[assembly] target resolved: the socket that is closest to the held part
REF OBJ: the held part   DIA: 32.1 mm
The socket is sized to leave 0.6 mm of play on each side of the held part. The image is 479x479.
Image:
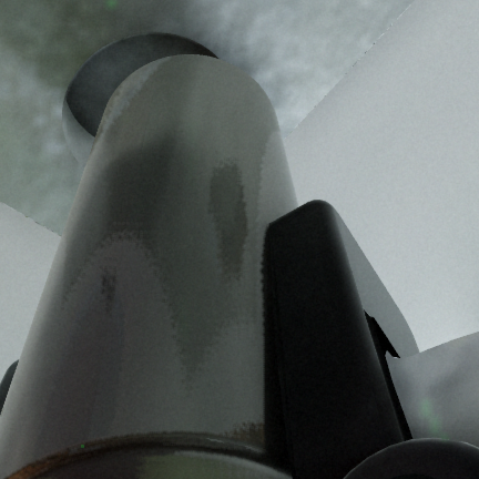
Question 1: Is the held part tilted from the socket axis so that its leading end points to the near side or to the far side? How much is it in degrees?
far side, 5°
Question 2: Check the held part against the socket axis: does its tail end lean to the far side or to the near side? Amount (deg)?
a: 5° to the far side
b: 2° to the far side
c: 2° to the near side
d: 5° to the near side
d
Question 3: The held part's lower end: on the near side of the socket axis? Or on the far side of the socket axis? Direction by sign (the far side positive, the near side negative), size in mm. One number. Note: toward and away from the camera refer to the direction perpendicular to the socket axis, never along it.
2
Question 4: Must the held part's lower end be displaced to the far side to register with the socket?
no
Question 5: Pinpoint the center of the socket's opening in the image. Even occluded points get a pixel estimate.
(152,117)
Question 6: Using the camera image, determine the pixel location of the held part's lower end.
(190,138)
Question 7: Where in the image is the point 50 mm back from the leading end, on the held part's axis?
(181,320)
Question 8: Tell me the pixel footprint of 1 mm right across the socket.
5.3
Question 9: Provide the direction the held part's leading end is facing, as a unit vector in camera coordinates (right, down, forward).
[0.01, -0.40, 0.91]
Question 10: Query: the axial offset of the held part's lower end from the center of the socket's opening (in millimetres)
8 mm
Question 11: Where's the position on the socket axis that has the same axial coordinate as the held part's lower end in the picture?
(156,135)
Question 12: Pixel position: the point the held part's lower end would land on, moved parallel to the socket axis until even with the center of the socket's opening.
(184,119)
